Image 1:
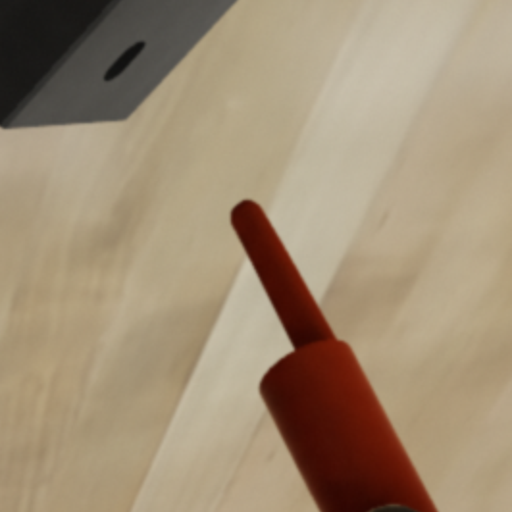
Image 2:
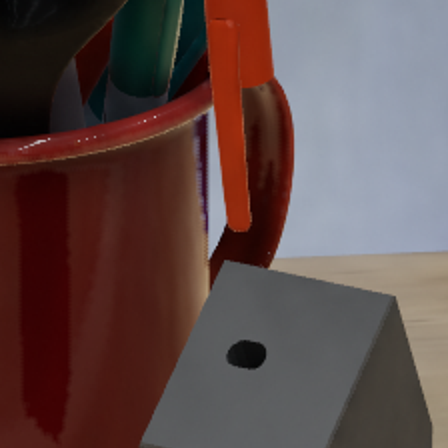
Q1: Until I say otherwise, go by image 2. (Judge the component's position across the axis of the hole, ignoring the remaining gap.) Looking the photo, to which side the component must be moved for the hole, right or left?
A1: Left

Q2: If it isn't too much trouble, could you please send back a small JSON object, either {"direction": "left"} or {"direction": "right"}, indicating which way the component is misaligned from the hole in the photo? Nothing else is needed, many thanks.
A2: {"direction": "right"}

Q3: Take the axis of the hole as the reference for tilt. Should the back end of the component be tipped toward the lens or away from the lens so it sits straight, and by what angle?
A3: Toward the lens, 27°

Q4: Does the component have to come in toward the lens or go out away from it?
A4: in

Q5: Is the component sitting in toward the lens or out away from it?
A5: out

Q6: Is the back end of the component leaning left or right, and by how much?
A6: Right, 12°

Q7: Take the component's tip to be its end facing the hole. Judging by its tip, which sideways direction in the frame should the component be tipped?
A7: Right
